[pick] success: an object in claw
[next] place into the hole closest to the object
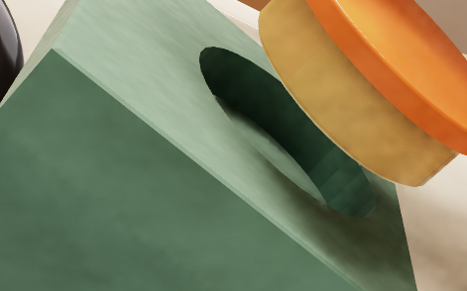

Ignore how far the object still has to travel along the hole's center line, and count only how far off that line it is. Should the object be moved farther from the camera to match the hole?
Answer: Yes

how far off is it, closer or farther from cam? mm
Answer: closer, 9 mm

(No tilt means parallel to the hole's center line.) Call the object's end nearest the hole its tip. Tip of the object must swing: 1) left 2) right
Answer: 2

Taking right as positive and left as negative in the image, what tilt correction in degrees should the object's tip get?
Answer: 3°

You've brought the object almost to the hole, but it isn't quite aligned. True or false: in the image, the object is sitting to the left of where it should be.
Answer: False

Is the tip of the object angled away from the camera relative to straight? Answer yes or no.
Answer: yes

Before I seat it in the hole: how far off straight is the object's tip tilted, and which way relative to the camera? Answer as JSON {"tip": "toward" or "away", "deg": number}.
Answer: {"tip": "away", "deg": 4}

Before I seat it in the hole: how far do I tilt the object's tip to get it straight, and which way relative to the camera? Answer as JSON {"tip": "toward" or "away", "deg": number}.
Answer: {"tip": "toward", "deg": 4}
